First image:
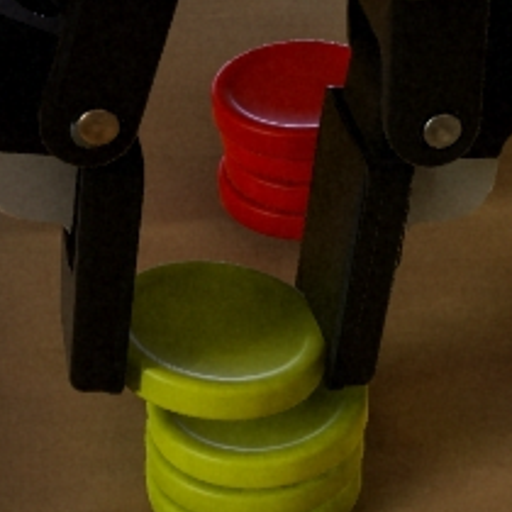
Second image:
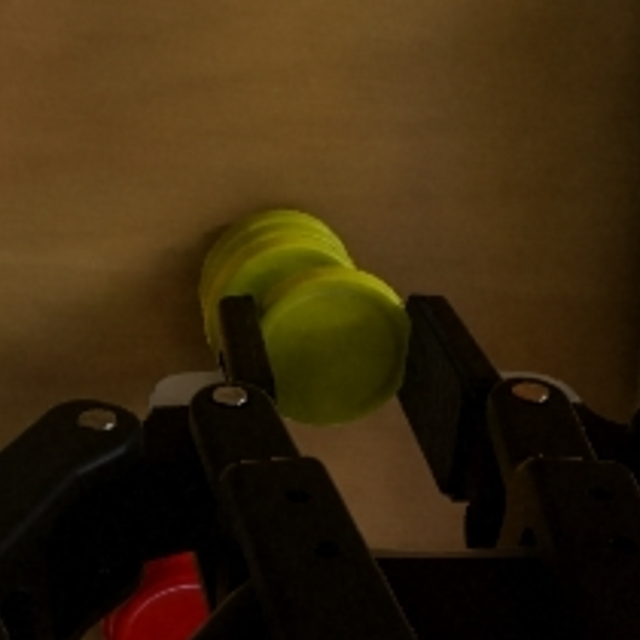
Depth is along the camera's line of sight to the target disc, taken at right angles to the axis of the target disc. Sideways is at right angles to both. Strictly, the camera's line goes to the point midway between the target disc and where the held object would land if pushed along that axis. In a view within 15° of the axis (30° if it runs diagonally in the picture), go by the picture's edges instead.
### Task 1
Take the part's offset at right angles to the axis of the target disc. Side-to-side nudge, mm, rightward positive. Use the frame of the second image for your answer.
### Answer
-3.4 mm
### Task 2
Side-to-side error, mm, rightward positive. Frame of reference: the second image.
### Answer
3.4 mm
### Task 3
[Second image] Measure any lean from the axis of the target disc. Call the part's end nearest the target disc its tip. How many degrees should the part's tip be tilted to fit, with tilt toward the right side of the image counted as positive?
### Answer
-9°
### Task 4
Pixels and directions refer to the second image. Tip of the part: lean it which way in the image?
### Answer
Left
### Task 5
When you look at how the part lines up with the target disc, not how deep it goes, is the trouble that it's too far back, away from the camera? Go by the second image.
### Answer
Yes
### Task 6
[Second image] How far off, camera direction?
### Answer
4.8 mm too far from the camera.
